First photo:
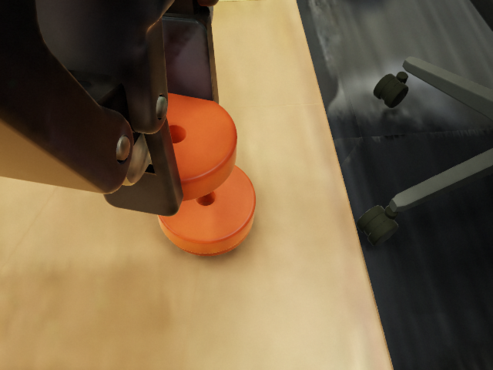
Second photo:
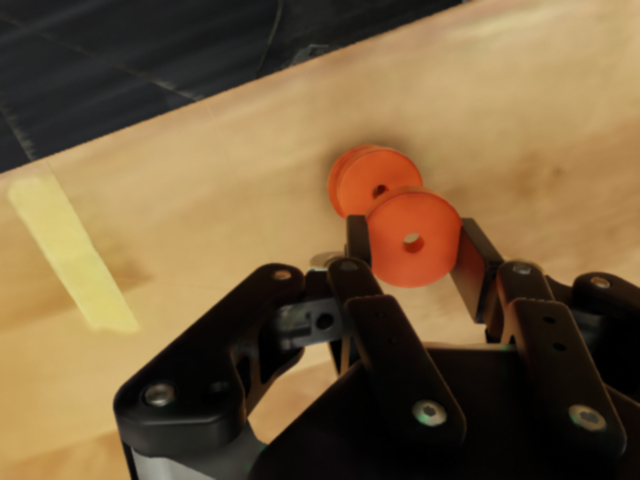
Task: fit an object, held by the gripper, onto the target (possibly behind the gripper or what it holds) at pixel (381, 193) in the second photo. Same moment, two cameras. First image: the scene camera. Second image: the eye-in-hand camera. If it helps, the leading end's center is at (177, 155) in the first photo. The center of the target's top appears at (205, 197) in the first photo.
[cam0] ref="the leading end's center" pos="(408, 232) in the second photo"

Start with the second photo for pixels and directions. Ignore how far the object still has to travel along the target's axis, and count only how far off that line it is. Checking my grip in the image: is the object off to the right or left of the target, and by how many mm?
Right, 5.0 mm

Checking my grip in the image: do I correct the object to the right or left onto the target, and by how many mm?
Left, 5.0 mm

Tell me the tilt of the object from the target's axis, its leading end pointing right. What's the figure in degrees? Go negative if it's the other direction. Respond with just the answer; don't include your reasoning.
5.1

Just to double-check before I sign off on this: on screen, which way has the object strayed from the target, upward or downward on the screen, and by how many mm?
Downward, 7.4 mm

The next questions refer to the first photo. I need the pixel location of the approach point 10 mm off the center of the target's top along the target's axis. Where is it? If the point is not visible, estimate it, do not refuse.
(205, 182)

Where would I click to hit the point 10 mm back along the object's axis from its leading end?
(174, 133)

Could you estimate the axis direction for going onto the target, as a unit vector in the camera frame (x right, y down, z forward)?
[-0.05, 0.53, 0.84]

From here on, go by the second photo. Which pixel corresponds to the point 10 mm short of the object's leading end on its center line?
(412, 242)

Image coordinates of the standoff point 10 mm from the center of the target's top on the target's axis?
(385, 199)

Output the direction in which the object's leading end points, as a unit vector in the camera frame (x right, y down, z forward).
[0.03, -0.37, 0.93]

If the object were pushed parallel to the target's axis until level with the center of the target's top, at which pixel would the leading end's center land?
(391, 209)

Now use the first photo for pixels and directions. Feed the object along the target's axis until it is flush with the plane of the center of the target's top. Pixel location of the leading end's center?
(182, 204)
